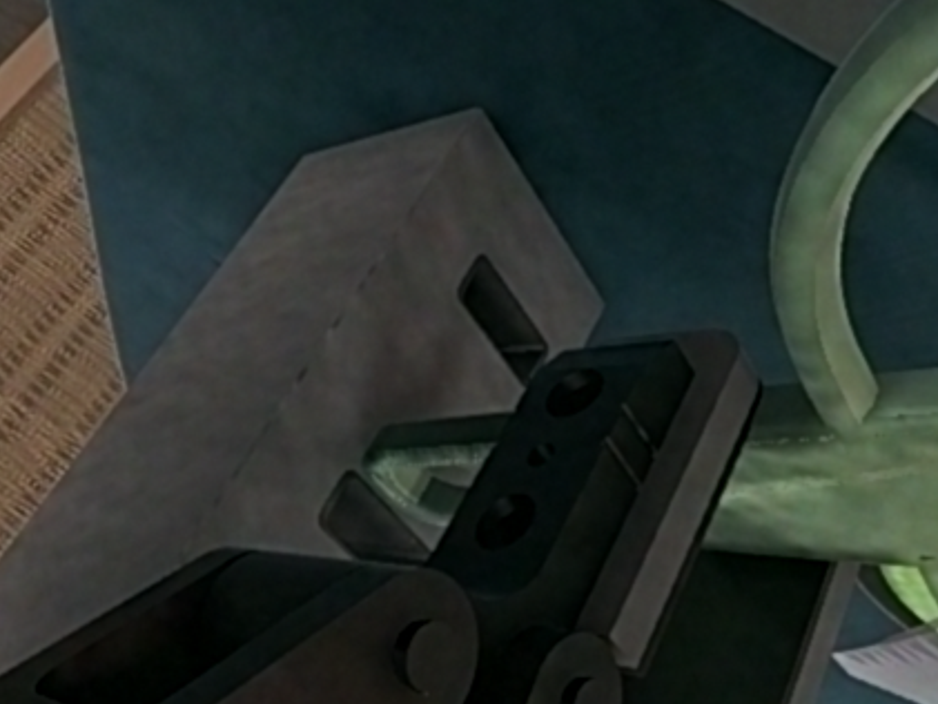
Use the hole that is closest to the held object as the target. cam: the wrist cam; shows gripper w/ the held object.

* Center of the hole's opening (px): (379, 540)
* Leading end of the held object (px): (382, 472)
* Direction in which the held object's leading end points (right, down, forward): [-0.70, -0.01, 0.71]
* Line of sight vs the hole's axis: 43.0°
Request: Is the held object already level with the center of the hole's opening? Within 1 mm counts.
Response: Yes
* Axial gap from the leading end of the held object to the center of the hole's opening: 0 mm
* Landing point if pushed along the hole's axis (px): (381, 472)
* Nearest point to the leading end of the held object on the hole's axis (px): (380, 541)
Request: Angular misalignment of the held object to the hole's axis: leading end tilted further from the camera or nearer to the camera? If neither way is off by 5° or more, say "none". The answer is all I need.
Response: none
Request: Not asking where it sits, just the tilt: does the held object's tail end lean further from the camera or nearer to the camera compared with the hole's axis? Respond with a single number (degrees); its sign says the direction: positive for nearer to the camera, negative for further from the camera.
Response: 0.9
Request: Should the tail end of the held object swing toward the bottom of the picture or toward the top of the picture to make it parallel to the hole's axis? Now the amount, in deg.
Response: 1.0° down
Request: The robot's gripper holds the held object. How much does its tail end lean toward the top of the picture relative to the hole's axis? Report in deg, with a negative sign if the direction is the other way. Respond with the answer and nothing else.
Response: 1.0
